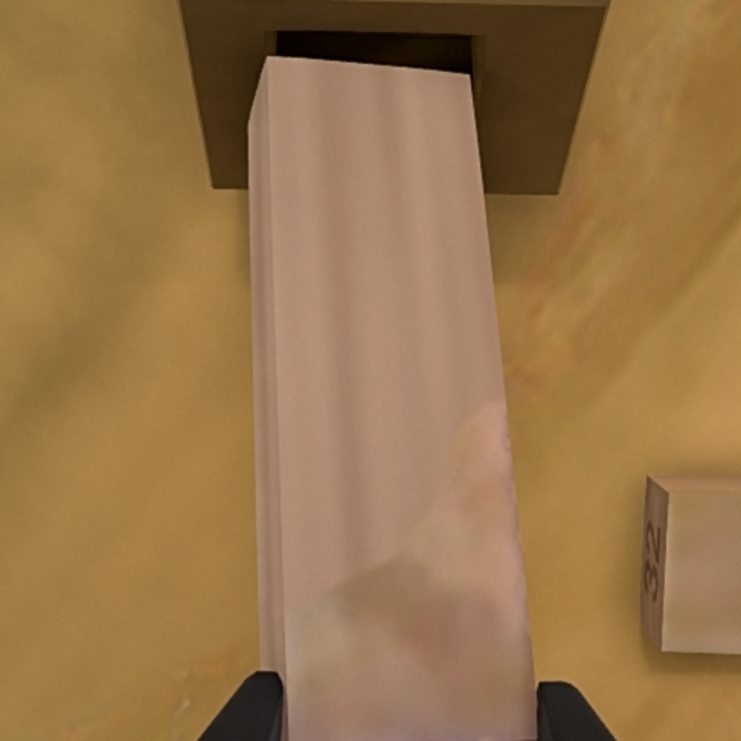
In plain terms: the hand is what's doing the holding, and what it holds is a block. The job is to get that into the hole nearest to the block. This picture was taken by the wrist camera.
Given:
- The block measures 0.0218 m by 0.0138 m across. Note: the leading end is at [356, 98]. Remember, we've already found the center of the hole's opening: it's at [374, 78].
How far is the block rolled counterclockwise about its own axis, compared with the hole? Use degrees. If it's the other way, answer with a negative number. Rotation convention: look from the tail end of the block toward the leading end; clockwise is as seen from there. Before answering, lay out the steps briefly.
Across its leading end, its midline runs from [256, 90] to [452, 106]
Matched to the hole, that would run from [255, 102] to [456, 94]
So it's rolled about 13° clockwise
Final answer: -13
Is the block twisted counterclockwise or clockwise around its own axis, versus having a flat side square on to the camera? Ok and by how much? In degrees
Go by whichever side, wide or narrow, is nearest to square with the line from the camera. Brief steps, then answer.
Across its leading end, its midline runs from [256, 90] to [452, 106]
Square to the camera, that would run from [255, 104] to [456, 92]
So it's rolled about 15° clockwise
Final answer: clockwise, 15°
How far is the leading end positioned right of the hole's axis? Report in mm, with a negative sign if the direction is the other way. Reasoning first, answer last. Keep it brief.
Leading end at [356, 98], hole at [374, 78]
Gap along the axis ≈ 2.7 mm
Pushed straight in, it lands at [356, 78]
Its miss has a component of 18.0 px left
Scale that way ≈ 9.29 px/mm
Offset = 18.0 / 9.29 = 1.9 mm
Final answer: -1.9
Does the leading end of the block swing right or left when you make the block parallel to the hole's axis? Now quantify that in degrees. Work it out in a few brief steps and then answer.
Leading end at [356, 98]
50 mm back along its center line: [386, 567]
If it were straight, that would be at [347, 557]
The difference has a component of 39.5 px right
At about 11.19 px/mm, that's 39.5 / 11.19 = 3.5 mm
Its tail end leans asin(3.5 / 50) = 4° that way, so its leading end points left
Final answer: right, 4°
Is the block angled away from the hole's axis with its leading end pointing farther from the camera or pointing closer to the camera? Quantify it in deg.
closer, 4°
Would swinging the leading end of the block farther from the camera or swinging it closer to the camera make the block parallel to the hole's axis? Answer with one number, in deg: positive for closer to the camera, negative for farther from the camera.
-4
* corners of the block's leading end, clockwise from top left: [266, 53], [470, 71], [435, 138], [247, 123]
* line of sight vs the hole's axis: 52°
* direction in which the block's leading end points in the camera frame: [-0.07, -0.92, 0.40]
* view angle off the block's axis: 57°
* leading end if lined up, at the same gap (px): [374, 98]
